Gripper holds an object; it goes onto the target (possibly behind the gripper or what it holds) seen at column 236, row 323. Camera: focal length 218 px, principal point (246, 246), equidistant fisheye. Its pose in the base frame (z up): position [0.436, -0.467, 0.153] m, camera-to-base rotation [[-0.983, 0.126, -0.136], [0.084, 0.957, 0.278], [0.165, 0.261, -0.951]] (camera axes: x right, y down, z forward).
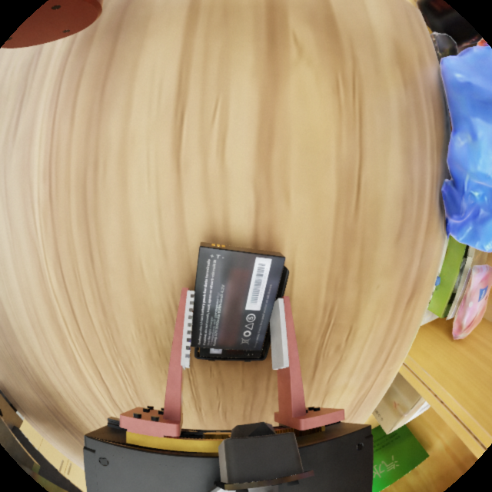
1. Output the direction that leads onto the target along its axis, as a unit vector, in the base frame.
[0.00, 0.00, -1.00]
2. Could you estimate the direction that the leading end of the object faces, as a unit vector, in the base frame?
[-0.01, 0.00, -1.00]
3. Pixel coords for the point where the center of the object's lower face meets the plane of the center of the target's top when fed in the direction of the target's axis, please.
(231, 295)
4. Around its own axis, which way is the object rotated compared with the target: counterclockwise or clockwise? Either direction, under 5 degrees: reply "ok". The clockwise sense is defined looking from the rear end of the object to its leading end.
ok
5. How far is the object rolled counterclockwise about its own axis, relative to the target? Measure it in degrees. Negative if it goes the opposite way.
-0.8
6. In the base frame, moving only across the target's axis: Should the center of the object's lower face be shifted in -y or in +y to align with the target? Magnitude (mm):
23 mm +y
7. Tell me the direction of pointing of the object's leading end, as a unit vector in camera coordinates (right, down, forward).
[-0.16, -0.26, 0.95]
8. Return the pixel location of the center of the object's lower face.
(232, 298)
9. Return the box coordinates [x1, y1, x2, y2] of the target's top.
[198, 275, 280, 358]
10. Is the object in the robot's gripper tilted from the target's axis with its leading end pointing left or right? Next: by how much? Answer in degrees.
0.4 degrees right
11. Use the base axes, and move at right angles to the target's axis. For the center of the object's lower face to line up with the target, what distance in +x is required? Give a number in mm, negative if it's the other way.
-1
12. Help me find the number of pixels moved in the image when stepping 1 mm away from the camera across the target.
1.1
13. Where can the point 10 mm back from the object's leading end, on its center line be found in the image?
(234, 306)
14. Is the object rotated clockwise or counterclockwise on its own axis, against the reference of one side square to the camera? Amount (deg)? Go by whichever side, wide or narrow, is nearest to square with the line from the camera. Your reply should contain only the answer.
19.3 degrees clockwise
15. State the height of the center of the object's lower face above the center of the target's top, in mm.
4
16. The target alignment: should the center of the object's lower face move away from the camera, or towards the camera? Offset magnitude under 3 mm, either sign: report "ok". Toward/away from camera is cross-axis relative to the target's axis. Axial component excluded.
Away
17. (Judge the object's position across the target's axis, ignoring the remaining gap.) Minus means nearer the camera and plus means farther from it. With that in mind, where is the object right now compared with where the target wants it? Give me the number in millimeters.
-23 mm
